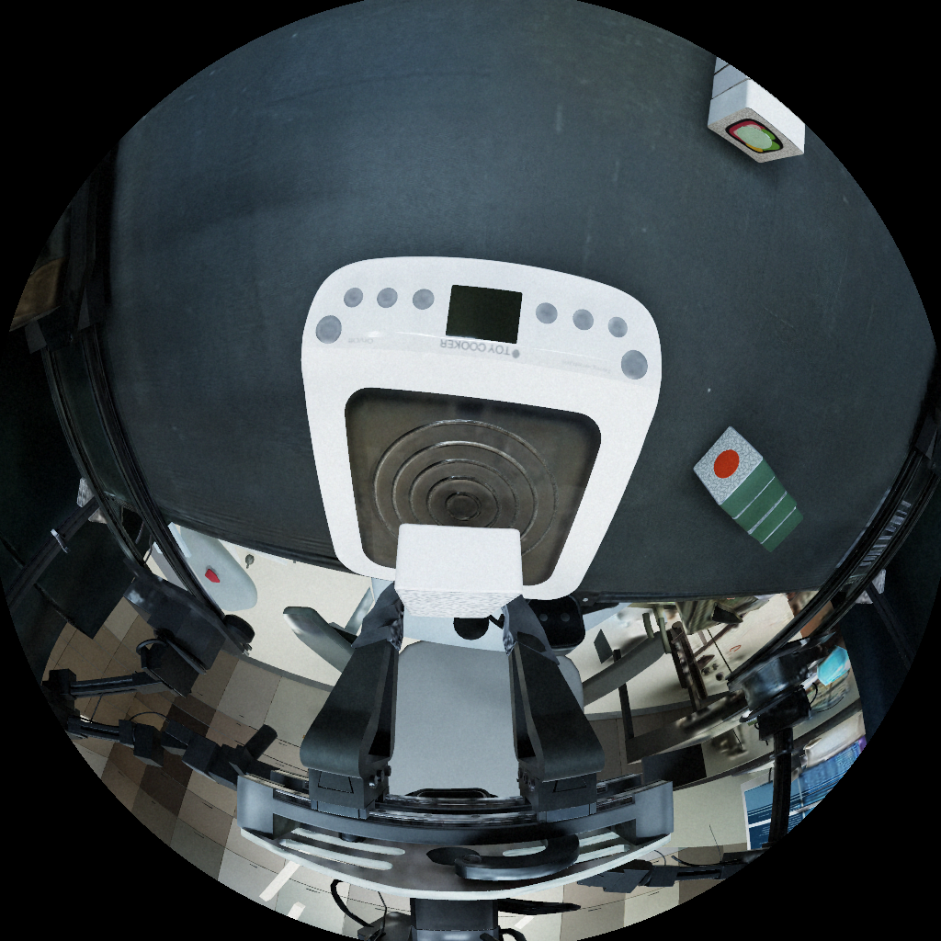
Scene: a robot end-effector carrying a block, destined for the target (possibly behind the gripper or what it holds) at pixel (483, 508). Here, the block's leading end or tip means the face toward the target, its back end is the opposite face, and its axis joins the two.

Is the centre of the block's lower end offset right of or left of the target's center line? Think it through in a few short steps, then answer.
Leading end at (453, 556), target at (483, 508)
Gap along the axis ≈ 35.4 mm
Pushed straight on, it lands at (462, 501)
Its miss has a component of 21.7 px left
Scale that way ≈ 2.07 px/mm
Offset = 21.7 / 2.07 = 10.5 mm
Answer: left
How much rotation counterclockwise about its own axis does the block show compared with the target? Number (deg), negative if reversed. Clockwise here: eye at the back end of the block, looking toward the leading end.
-2
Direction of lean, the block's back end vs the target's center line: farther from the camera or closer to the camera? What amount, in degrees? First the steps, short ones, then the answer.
If it were straight, the block would be seen about 49° from end-on
It's seen about 74° from end-on
Its back end leans 74 - 49 = 25° farther from the camera, so its leading end points closer to the camera
Answer: 25° farther
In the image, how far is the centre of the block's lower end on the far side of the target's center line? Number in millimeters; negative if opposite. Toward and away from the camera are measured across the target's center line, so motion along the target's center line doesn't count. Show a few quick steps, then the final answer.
Leading end at (453, 556), target at (483, 508)
Gap along the axis ≈ 35.4 mm
Pushed straight on, it lands at (462, 501)
Its miss has a component of 4.7 px closer to the camera
Scale that way ≈ 1.6 px/mm
Offset = 4.7 / 1.6 = 2.9 mm
Answer: -2.9
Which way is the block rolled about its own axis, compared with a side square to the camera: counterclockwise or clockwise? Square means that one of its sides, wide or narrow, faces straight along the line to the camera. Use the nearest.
clockwise
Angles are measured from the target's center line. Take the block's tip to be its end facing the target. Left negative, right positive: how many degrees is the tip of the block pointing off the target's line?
-7°
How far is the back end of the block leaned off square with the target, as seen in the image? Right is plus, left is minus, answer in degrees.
7°
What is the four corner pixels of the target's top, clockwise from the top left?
(338, 349), (662, 392), (570, 602), (366, 577)
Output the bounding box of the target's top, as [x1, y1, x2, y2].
[338, 349, 662, 602]
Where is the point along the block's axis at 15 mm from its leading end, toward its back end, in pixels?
(452, 592)
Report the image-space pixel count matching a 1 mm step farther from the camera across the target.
1.6
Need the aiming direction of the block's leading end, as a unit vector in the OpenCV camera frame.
[0.00, -0.86, 0.52]
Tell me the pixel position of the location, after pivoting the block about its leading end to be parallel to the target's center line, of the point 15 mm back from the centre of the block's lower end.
(448, 585)
